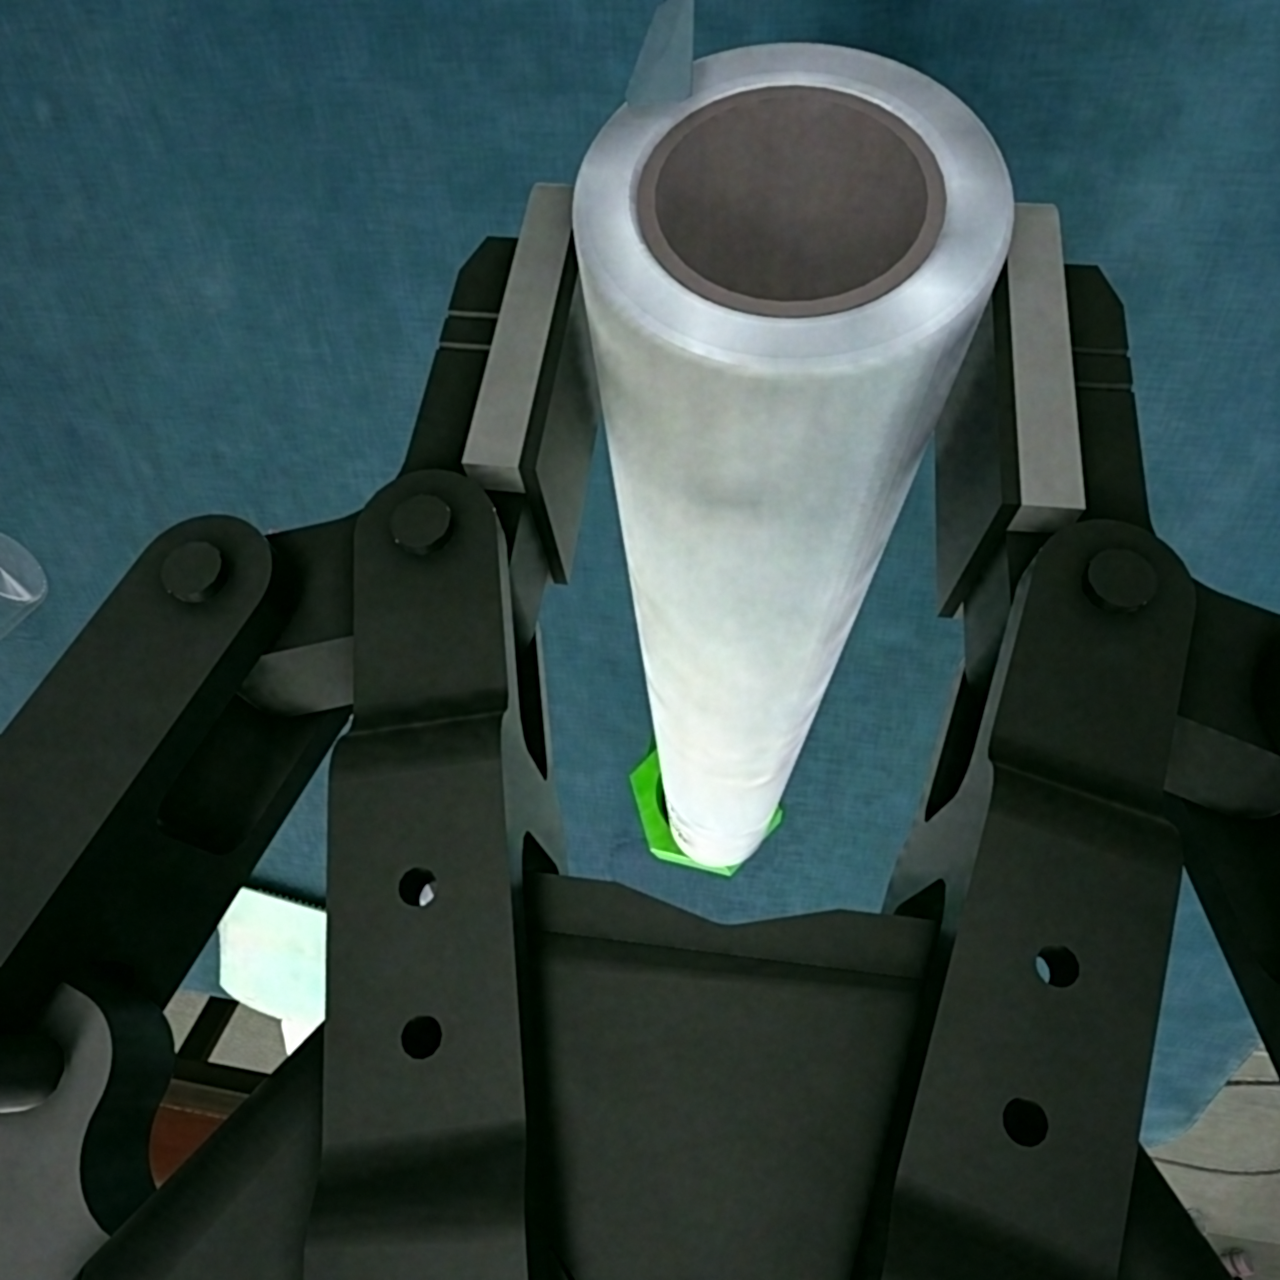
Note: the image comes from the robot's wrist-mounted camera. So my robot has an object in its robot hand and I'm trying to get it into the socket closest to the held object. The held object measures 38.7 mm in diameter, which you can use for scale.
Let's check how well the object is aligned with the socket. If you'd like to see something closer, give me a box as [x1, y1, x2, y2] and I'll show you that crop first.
[620, 660, 880, 920]
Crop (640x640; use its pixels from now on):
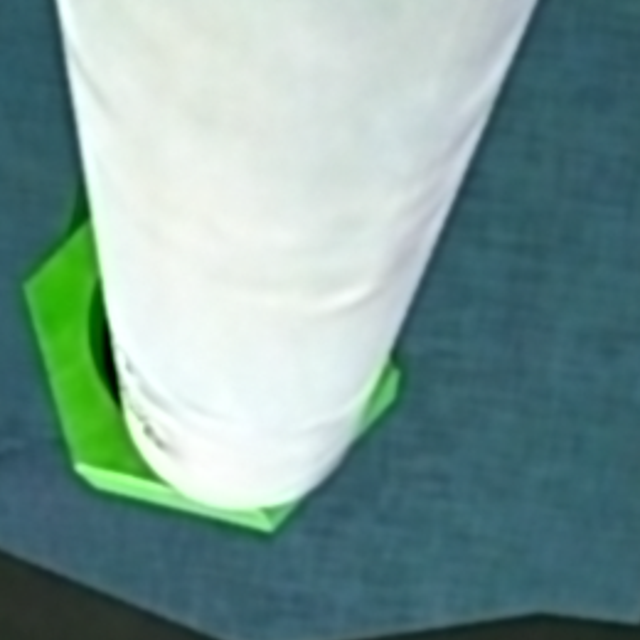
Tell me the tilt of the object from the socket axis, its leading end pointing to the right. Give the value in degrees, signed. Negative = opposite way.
-4
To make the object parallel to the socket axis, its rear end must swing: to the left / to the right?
left
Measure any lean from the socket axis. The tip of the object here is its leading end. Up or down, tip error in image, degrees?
Down 3°
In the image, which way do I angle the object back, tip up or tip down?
Tip up
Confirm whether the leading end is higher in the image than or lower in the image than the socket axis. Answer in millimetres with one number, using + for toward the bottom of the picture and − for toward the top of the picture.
10.8
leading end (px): (241, 388)
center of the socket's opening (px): (207, 325)
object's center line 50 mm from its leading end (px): (249, 324)
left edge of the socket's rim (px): (87, 328)
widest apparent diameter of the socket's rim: 242 px
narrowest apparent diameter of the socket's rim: 240 px
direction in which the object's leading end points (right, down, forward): [0.06, 0.36, 0.93]
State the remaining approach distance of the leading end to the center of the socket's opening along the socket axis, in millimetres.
Unclear when looking along the axis: roughly 0 to 15 mm. A side view would help.
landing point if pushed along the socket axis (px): (242, 391)
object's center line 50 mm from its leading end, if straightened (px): (226, 341)
